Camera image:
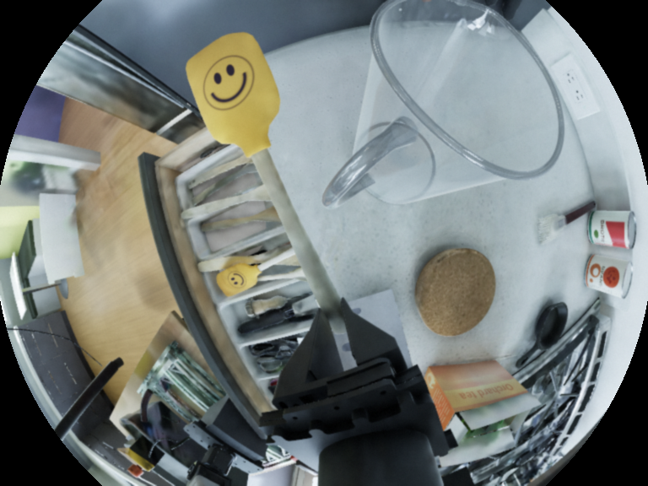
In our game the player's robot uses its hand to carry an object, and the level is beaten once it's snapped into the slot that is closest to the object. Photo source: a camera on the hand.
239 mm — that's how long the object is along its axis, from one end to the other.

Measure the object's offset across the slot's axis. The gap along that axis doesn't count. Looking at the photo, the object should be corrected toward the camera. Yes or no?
No
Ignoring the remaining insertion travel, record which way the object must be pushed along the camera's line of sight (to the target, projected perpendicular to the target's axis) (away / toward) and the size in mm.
Away, 3.1 mm
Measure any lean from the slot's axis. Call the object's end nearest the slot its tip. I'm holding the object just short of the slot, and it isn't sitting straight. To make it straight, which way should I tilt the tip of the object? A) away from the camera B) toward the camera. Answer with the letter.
A
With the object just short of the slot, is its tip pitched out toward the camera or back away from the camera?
Out toward the camera
